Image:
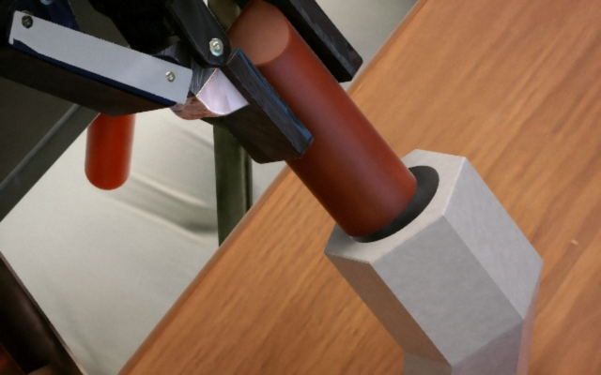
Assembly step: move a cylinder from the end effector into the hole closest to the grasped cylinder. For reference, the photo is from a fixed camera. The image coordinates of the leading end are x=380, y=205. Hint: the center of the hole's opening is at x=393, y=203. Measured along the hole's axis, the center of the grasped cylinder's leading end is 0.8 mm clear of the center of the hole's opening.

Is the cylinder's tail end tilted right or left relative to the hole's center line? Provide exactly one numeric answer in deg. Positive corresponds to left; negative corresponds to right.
1
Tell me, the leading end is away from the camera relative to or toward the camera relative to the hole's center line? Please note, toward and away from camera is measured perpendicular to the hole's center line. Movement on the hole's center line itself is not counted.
Away
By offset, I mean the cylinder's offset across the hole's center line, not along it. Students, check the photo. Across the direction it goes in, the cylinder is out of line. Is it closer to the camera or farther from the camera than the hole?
Farther
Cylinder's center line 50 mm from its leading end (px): x=283, y=87
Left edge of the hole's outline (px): x=350, y=237
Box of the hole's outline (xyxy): [348, 165, 439, 242]
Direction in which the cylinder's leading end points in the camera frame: [0.58, 0.69, 0.43]
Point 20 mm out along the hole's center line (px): x=356, y=156
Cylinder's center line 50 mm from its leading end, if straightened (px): x=286, y=85
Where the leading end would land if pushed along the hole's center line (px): x=381, y=206
